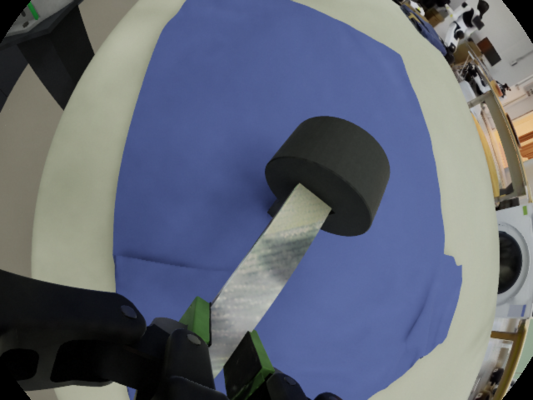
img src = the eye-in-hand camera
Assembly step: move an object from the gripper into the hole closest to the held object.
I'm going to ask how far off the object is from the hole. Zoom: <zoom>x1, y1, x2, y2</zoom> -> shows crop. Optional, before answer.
<zoom>230, 140, 410, 320</zoom>
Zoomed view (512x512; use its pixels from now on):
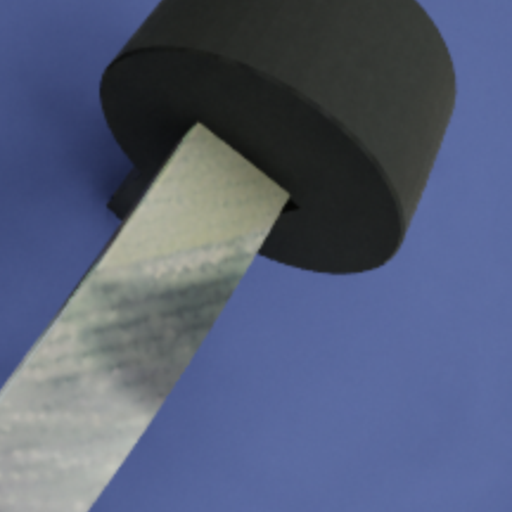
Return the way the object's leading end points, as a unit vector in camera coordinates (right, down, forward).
[0.56, -0.76, 0.32]
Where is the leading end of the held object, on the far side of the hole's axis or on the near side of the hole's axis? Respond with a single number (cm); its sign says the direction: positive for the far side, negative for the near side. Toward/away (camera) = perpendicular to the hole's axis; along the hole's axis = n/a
-0.29
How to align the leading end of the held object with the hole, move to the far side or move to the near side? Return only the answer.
far side
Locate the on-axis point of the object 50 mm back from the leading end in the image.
(83, 390)
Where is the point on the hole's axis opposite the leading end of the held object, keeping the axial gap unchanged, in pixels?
(239, 179)
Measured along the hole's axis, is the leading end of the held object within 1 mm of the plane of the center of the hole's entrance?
yes
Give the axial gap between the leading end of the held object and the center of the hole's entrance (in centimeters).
0.05 cm
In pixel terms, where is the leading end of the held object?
(232, 167)
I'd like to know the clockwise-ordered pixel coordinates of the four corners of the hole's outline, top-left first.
(182, 148), (213, 132), (301, 209), (264, 217)
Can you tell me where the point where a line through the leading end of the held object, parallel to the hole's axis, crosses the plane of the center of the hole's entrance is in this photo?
(233, 165)
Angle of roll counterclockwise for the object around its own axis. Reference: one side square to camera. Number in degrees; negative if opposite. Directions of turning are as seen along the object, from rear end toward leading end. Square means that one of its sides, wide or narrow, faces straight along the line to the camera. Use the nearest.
-12
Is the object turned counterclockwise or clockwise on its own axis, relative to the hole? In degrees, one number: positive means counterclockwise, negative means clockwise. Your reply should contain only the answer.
6
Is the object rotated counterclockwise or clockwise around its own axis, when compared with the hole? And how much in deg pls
counterclockwise, 6°
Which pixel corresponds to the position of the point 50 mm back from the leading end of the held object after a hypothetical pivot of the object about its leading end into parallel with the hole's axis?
(85, 391)
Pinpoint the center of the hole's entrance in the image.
(241, 178)
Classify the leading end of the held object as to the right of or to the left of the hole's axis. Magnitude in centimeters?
left, 0.25 cm
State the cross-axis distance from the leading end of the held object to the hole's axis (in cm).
0.39 cm
